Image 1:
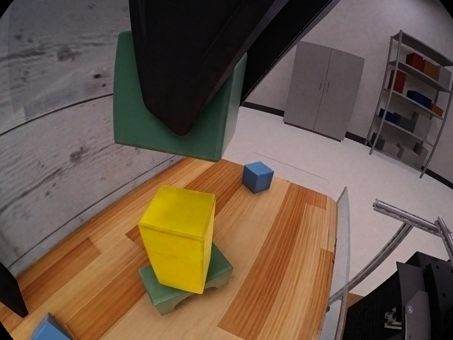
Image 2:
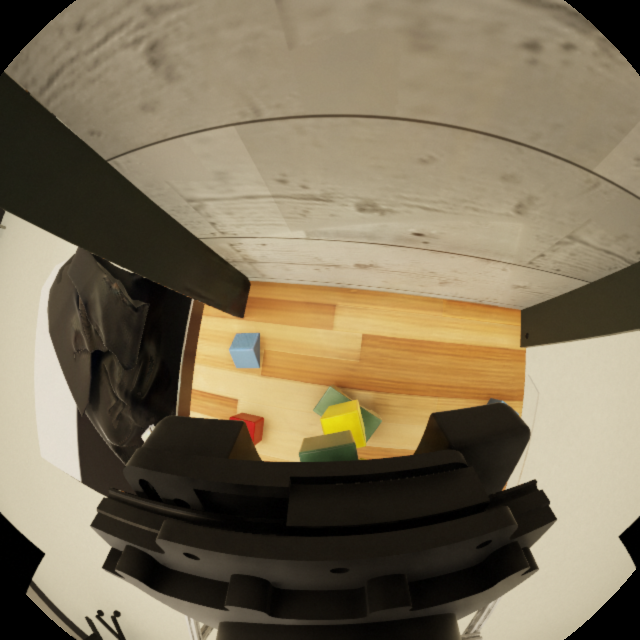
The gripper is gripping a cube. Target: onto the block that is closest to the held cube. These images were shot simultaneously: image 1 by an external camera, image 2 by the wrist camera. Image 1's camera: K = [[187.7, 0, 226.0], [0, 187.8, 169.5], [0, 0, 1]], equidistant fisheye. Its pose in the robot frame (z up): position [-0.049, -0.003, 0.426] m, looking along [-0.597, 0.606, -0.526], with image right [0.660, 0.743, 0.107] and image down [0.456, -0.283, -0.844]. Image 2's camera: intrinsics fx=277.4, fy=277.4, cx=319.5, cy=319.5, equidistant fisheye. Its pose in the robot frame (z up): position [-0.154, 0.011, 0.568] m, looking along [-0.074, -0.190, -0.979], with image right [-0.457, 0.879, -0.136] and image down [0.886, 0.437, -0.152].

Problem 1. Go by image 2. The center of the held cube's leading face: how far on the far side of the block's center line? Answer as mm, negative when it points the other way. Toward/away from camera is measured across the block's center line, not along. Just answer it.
+6.8
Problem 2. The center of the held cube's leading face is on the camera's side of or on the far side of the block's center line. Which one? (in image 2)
far side
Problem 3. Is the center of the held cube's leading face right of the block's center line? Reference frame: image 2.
no
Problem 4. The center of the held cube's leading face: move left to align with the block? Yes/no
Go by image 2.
no
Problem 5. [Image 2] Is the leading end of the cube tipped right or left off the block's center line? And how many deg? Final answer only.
6.4 degrees left
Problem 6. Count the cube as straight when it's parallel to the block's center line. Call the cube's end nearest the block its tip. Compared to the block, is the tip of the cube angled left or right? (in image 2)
Left.
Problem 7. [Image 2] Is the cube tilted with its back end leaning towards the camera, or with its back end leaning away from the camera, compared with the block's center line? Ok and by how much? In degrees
1.8 degrees towards
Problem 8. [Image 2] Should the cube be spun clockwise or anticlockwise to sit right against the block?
anticlockwise
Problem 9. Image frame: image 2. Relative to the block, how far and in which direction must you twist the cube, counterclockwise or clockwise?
Twist it 2.6° counterclockwise.
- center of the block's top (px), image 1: [178, 207]
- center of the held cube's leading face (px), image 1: [181, 137]
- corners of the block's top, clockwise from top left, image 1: [161, 183], [216, 193], [203, 240], [135, 223]
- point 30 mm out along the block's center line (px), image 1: [176, 144]
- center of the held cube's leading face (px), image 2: [331, 455]
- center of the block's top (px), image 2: [343, 432]
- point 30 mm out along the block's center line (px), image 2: [340, 444]
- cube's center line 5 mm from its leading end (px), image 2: [331, 458]
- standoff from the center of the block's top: 35.7 mm
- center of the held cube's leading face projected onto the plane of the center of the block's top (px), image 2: [335, 440]
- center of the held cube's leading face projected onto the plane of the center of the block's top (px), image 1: [184, 220]
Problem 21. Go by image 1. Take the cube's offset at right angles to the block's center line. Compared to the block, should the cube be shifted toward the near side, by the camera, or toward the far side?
Toward the far side, 7.4 mm.
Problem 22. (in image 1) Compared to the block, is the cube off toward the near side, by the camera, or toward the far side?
Toward the near side, 7.4 mm.
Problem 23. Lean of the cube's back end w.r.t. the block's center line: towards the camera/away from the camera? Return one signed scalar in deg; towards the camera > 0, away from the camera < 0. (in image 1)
-5.6
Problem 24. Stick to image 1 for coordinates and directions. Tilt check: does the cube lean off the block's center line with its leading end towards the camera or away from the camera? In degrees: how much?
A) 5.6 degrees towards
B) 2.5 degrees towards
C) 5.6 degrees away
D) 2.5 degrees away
A
